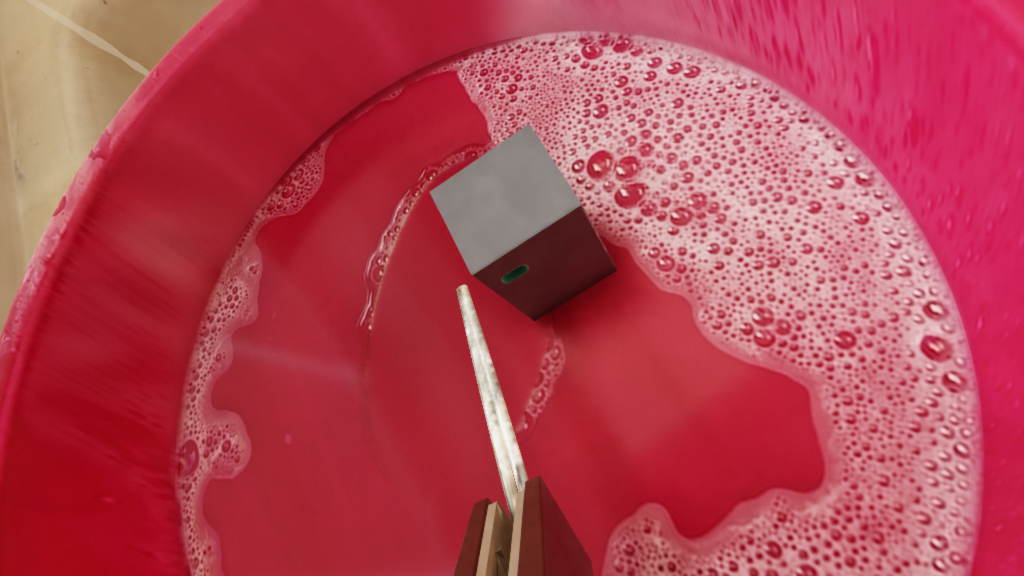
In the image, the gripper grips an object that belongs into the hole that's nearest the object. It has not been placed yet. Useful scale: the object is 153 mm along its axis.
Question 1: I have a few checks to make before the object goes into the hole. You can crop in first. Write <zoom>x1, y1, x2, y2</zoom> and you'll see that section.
<zoom>310, 150, 570, 410</zoom>
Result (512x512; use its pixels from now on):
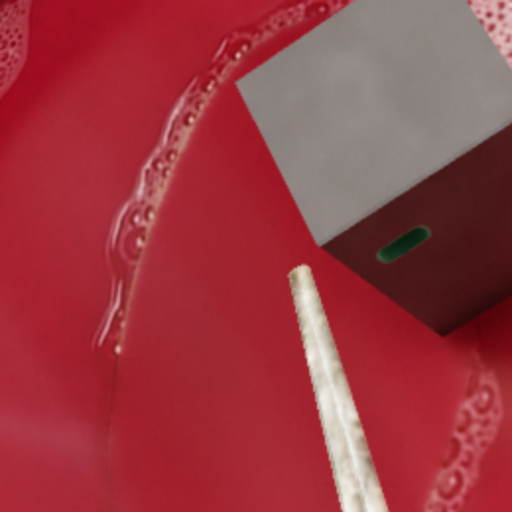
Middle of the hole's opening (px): (403, 244)
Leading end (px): (298, 269)
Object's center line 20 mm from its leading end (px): (332, 392)
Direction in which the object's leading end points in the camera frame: [-0.27, -0.78, 0.56]
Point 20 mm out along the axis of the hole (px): (463, 354)
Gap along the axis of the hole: 2.8 mm
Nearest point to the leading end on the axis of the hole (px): (411, 259)
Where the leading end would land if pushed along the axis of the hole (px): (290, 253)
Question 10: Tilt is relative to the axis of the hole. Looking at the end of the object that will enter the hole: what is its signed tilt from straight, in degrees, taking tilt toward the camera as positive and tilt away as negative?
-9.3°
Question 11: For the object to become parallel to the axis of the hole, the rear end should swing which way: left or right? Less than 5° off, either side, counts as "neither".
Right
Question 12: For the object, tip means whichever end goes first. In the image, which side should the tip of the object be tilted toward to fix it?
Left
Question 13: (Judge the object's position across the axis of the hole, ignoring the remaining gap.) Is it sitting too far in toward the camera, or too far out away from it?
Too far in toward the camera
